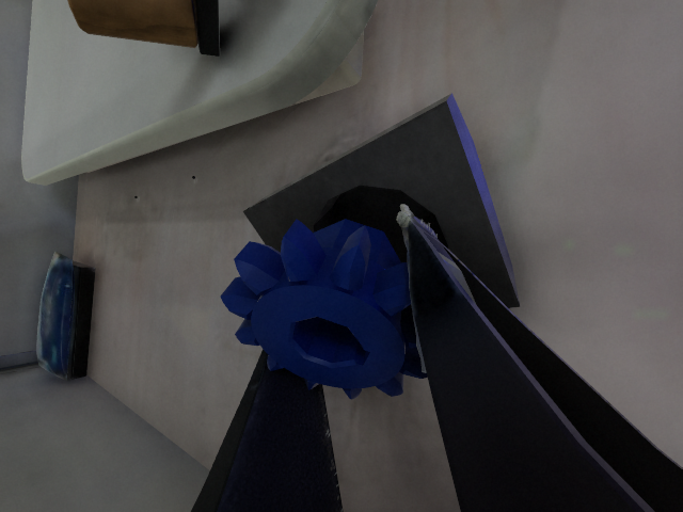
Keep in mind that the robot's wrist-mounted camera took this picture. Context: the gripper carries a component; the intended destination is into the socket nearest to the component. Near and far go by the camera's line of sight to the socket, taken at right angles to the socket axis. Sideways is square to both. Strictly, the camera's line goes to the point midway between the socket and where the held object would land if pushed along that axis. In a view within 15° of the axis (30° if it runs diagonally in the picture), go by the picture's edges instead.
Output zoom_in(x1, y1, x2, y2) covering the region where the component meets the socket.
zoom_in(210, 110, 560, 460)
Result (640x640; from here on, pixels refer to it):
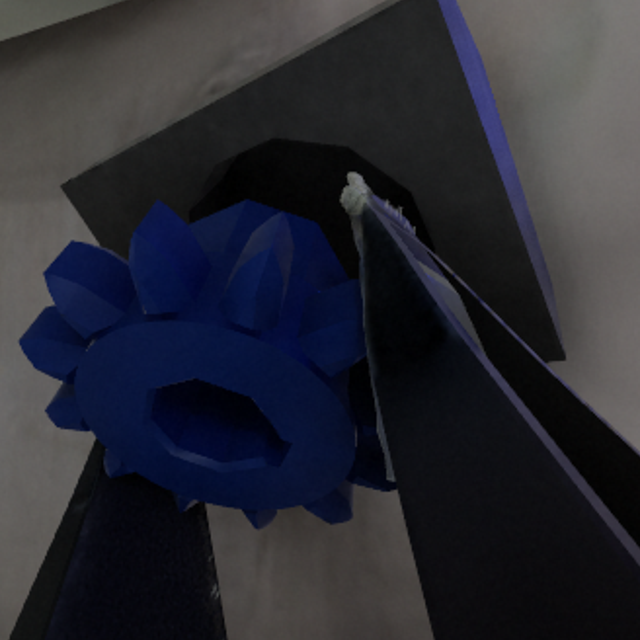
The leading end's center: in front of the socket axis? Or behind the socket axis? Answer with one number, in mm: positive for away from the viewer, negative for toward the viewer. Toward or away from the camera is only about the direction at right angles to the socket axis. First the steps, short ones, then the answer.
Leading end at [259, 275], socket at [302, 261]
Gap along the axis ≈ 12.6 mm
Pushed straight in, it lands at [283, 238]
Its miss has a component of 10.8 px toward the viewer
Scale that way ≈ 4.55 px/mm
Offset = 10.8 / 4.55 = 2.4 mm
So: -2.4
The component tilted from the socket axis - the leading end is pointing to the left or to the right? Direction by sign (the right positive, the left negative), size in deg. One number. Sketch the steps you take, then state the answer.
Leading end at [259, 275]
30 mm back along its center line: [208, 429]
If it were straight, that would be at [175, 412]
The difference has a component of 37.3 px to the right
At about 8.58 px/mm, that's 37.3 / 8.58 = 4.3 mm
Its rear end leans asin(4.3 / 30) = 8° that way, so its leading end points to the left
So: -8
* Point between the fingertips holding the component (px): [246, 321]
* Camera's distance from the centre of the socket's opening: 9.6 cm
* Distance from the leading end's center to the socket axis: 5.6 mm
